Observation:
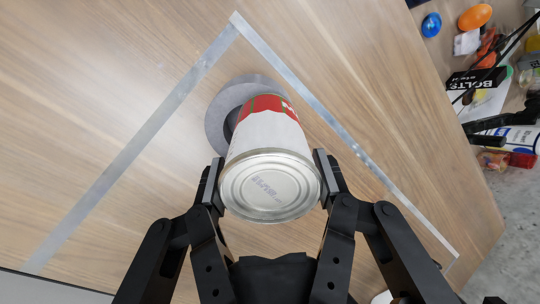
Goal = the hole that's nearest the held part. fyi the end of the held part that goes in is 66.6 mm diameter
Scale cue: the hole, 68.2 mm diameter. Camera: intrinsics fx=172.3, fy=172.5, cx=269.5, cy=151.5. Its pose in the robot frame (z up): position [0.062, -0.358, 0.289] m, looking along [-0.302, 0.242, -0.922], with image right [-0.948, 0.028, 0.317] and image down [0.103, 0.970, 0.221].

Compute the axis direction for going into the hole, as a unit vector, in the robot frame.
[-0.27, -0.35, -0.90]

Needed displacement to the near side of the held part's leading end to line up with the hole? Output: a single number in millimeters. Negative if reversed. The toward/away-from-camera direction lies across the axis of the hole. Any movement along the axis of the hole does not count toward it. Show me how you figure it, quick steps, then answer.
Leading end at [267, 122], hole at [252, 132]
Gap along the axis ≈ 3.3 mm
Pushed straight in, it lands at [267, 121]
Its miss has a component of 11.4 px to the near side
Scale that way ≈ 0.79 px/mm
Offset = 11.4 / 0.79 = 14.4 mm
=> -14.4

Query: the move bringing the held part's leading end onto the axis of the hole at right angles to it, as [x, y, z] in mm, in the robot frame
[16.1, 12.3, -9.7]

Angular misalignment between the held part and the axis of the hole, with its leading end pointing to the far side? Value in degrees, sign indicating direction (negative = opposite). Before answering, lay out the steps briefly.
If it were straight, the held part would be seen about 25° from end-on
It's seen about 27° from end-on
Its back end leans 27 - 25 = 2° to the far side, so its leading end points to the near side
=> -2

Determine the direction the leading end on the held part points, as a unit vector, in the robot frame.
[-0.28, -0.38, -0.88]

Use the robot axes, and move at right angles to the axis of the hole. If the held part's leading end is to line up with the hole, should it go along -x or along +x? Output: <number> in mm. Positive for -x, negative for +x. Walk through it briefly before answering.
Move right ≈ -17.3 mm, along [-0.96, 0.06, 0.27]
Move to the far side ≈ 14.3 mm, along [-0.04, 0.93, -0.36]
x: -17.3 × -0.96 + 14.3 × -0.04 = 16.0 mm
=> -16.0

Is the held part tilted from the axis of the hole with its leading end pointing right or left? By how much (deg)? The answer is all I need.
1 degree right
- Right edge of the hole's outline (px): [281, 132]
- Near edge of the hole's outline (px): [252, 103]
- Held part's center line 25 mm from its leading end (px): [268, 133]
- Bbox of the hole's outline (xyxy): [223, 103, 281, 155]
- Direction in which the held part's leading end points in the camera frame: [-0.03, -0.59, 0.81]
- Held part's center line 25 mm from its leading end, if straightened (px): [268, 133]
